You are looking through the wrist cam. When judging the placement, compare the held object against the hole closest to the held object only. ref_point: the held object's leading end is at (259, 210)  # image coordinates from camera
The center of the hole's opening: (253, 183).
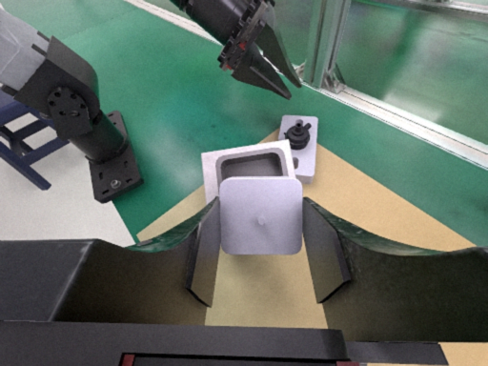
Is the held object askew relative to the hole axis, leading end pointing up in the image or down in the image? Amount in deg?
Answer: Up, 15 degrees

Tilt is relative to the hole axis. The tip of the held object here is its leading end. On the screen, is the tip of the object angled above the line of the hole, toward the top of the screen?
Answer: Yes

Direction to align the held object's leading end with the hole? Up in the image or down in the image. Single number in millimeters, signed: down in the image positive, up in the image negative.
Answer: -25

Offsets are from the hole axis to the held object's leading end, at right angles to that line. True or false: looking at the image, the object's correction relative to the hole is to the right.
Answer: False

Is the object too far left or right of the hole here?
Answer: right
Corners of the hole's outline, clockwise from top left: (219, 160), (279, 151), (289, 208), (226, 217)
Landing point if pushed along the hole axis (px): (260, 211)
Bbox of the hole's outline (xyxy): [219, 151, 289, 217]

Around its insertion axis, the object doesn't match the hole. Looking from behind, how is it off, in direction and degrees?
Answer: Clockwise by 8°

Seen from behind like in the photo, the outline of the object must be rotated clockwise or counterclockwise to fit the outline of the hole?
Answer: counterclockwise
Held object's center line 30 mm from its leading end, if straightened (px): (259, 208)
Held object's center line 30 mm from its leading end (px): (261, 220)
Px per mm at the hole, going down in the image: 1.1
